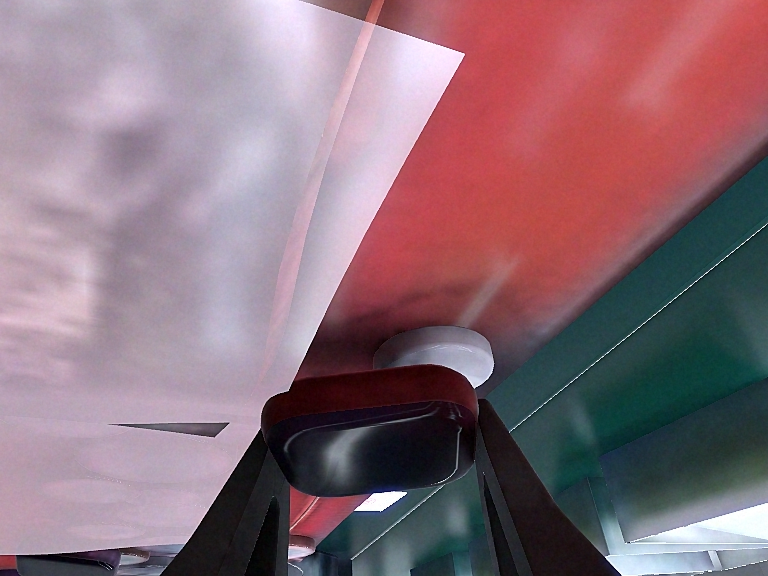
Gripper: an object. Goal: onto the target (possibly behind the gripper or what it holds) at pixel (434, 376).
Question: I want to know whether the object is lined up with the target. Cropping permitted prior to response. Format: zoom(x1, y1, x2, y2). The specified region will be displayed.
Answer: zoom(160, 166, 570, 576)
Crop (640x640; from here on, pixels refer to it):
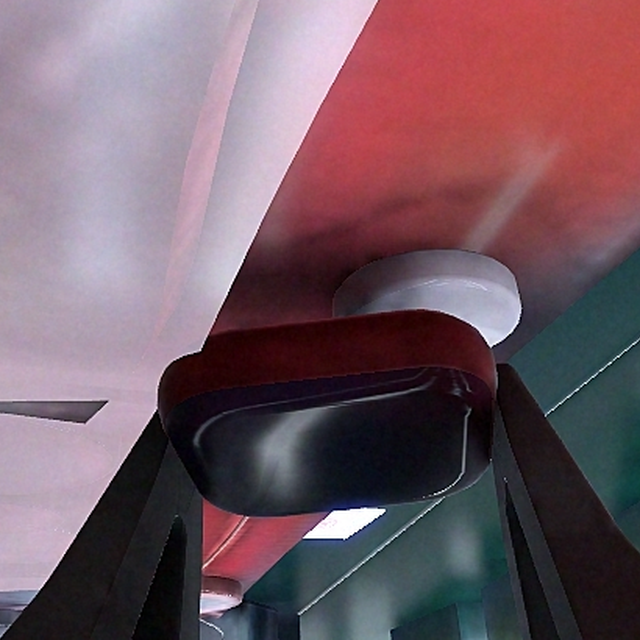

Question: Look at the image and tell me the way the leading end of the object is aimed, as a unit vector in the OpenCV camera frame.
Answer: [-0.07, -0.73, 0.69]

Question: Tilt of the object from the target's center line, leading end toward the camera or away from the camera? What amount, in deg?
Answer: Away, 7°

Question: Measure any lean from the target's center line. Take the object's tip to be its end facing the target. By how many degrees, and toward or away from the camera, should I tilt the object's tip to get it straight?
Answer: 7 degrees, toward the camera.

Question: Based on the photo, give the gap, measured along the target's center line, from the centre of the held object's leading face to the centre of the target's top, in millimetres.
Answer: 10.8 mm

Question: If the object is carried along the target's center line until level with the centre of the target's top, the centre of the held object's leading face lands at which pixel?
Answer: (328, 314)

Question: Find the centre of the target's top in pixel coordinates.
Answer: (428, 328)

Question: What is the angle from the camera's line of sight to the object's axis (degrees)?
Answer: 60°

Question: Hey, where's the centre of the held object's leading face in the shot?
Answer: (333, 382)

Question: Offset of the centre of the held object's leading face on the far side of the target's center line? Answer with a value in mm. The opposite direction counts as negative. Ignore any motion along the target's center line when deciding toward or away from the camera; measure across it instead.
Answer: -8.1

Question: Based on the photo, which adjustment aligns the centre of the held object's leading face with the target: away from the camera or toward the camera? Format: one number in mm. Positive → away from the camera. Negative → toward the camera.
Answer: 8.1

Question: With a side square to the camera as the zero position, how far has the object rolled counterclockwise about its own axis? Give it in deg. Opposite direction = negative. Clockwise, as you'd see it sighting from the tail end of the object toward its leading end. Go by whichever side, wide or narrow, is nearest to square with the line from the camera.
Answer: 5

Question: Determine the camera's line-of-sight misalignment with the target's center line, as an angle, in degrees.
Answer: 64°
